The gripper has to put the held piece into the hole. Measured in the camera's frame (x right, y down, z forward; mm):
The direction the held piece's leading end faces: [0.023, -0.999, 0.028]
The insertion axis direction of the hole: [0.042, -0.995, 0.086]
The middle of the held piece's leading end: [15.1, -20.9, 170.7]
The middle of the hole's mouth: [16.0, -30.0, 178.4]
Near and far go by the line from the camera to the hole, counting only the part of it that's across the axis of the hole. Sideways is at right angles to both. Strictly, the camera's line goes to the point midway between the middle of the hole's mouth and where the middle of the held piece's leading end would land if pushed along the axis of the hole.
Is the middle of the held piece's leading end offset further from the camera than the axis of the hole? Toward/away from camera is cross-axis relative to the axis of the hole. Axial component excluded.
no
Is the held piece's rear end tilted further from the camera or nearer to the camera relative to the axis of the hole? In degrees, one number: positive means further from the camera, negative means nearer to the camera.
3.4
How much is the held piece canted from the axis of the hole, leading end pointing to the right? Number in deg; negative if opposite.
-0.8
